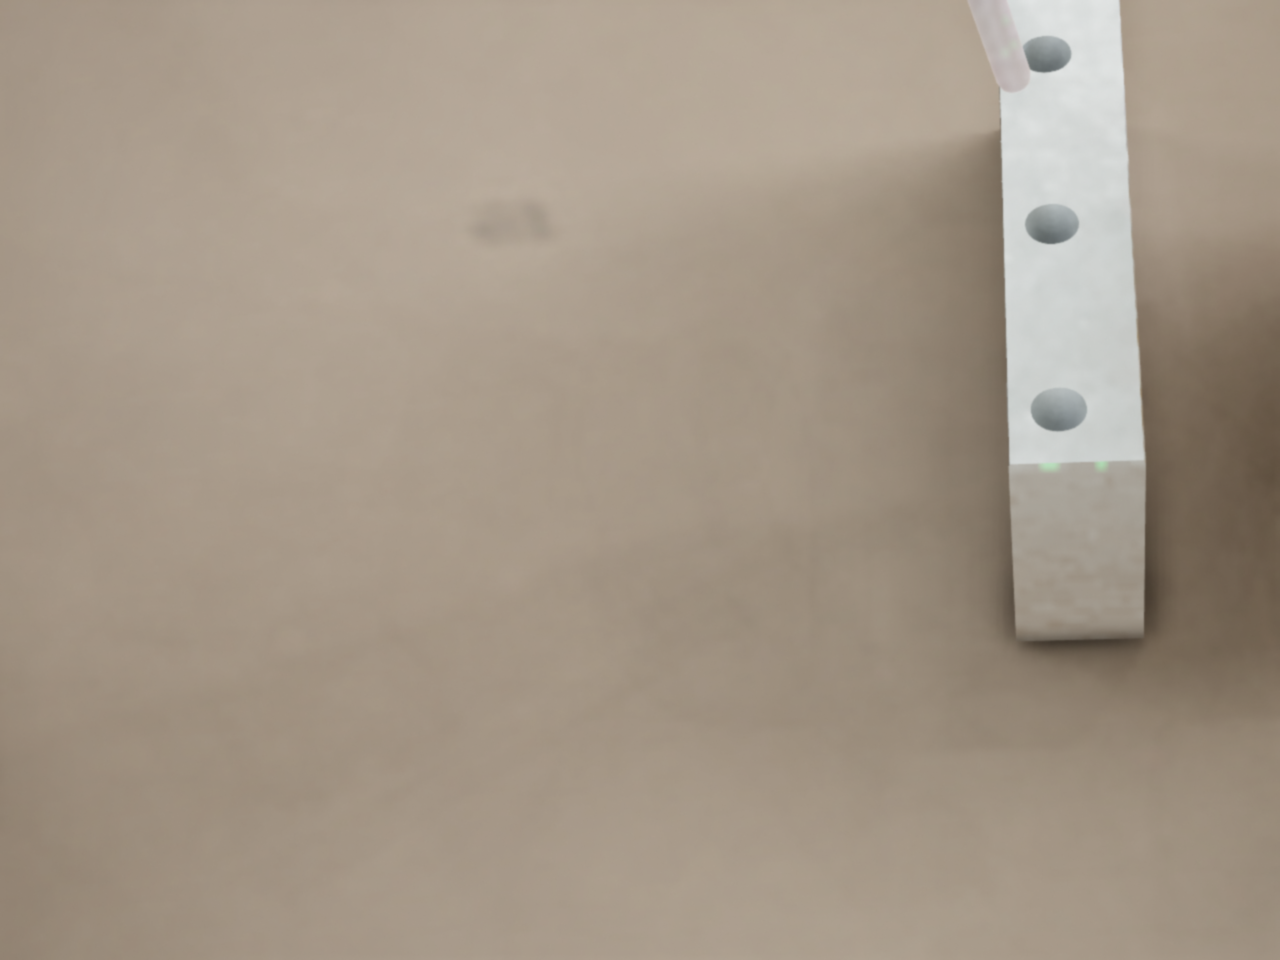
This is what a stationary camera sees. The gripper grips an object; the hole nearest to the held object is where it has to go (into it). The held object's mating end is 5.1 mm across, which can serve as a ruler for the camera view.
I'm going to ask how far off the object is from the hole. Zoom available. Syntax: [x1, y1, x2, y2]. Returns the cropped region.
[880, 20, 1180, 320]
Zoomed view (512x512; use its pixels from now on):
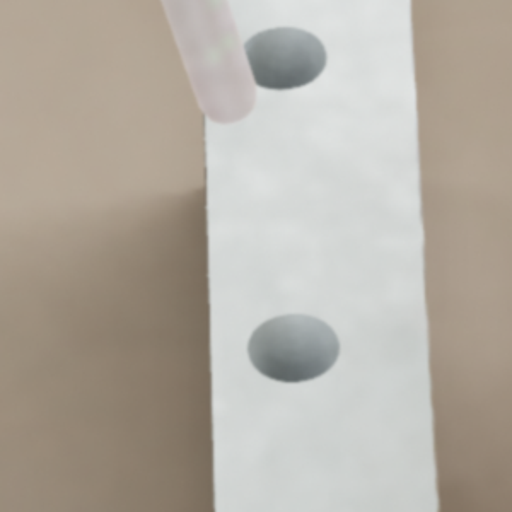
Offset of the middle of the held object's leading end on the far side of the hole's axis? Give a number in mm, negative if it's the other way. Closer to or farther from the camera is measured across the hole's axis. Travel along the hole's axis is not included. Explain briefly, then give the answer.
Lower end at (233, 113), hole at (293, 347)
Gap along the axis ≈ 19.8 mm
Pushed straight in, it lands at (239, 281)
Its miss has a component of 68.9 px farther from the camera
Scale that way ≈ 9.01 px/mm
Offset = 68.9 / 9.01 = 7.6 mm
Final answer: 7.6
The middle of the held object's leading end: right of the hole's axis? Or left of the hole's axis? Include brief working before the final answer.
Lower end at (233, 113), hole at (293, 347)
Gap along the axis ≈ 19.8 mm
Pushed straight in, it lands at (239, 281)
Its miss has a component of 51.9 px left
Scale that way ≈ 12.2 px/mm
Offset = 51.9 / 12.2 = 4.3 mm
Final answer: Left
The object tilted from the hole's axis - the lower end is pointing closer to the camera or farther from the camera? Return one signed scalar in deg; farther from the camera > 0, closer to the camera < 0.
-6
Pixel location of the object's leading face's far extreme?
(234, 95)
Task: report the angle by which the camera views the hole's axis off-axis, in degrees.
42°
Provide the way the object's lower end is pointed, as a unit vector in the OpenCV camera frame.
[0.33, 0.66, 0.68]
